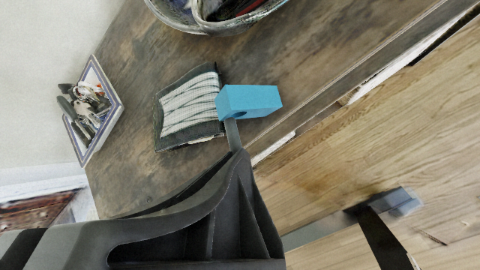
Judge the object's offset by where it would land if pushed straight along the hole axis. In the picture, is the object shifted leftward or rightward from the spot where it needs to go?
It's shifted leftward.
